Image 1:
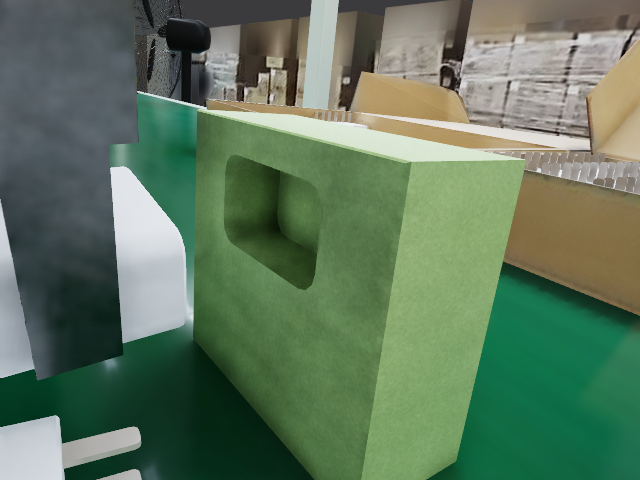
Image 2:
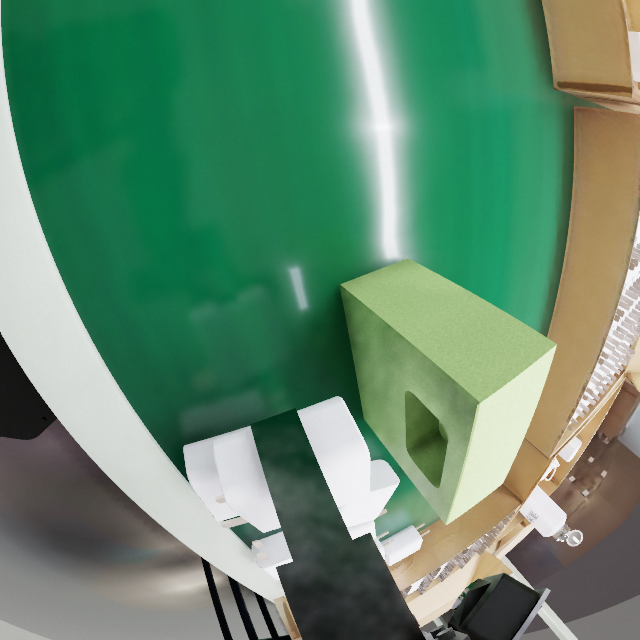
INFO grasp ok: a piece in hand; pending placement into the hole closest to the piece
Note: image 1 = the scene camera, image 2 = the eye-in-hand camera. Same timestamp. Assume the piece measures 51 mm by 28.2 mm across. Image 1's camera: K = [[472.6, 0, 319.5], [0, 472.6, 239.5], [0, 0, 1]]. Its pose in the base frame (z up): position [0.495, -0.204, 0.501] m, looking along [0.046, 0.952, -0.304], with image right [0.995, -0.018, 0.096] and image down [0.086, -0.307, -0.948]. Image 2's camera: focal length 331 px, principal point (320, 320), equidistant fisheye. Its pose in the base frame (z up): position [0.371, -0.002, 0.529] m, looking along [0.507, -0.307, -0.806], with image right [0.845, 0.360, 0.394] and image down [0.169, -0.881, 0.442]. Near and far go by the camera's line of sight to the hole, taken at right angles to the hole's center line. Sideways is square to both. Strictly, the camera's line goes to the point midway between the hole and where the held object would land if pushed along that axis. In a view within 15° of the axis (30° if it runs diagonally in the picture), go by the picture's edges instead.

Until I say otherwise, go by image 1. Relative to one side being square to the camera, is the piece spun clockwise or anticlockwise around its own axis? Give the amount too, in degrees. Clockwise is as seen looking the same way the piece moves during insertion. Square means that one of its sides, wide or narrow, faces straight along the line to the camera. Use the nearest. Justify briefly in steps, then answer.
Across its leading end, its midline runs from (151, 192) to (155, 283)
Square to the camera, that would run from (143, 189) to (163, 290)
So it's rolled about 30° clockwise
So: clockwise, 30 degrees

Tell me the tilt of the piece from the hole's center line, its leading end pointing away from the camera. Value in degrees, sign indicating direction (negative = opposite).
-3

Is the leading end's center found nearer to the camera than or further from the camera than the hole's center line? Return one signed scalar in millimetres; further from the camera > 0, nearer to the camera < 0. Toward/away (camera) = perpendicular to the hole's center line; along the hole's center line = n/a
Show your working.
Image 1: leading end at (153, 240), hole at (264, 216)
Image 2: leading end at (356, 449), hole at (423, 443)
Let g be the gap along the axis, d the offset away from image 1's camera, and s the offset downward in image 1
s ≈ 3.5 mm
In image 1 it looks 30.6 mm out along the axis: 0.87 g + 0.5 d - 0.01 s = 30.6
In image 2 it looks 24.2 mm out along the axis: 0.94 g - 0.24 d + 0.25 s = 24.2
Solving: g = 28.0 mm, d = 12.5 mm
So: 12.5

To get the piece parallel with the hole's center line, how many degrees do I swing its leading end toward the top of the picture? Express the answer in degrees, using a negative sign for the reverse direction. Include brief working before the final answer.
Leading end at (153, 240)
30 mm back along its center line: (25, 263)
If it were straight, that would be at (24, 254)
The difference has a component of 9.0 px toward the bottom of the picture
At about 4.24 px/mm, that's 9.0 / 4.24 = 2.1 mm
Its back end leans asin(2.1 / 30) = 4° that way, so its leading end points toward the top of the picture
So: -4

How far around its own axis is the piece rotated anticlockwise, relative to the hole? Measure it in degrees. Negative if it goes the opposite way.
-9
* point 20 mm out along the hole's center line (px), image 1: (197, 222)
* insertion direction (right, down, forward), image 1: [0.80, -0.11, 0.59]
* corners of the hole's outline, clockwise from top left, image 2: (404, 384), (449, 430), (438, 492), (405, 452)
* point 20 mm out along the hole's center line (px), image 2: (384, 466)
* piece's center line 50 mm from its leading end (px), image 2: (238, 491)
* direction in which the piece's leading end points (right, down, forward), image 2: [0.93, -0.32, 0.18]
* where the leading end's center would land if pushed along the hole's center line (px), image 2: (414, 418)
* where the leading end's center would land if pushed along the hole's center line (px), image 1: (245, 230)

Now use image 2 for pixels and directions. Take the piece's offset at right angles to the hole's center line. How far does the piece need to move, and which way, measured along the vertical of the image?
11.8 mm toward the bottom

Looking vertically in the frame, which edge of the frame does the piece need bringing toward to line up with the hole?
The bottom edge
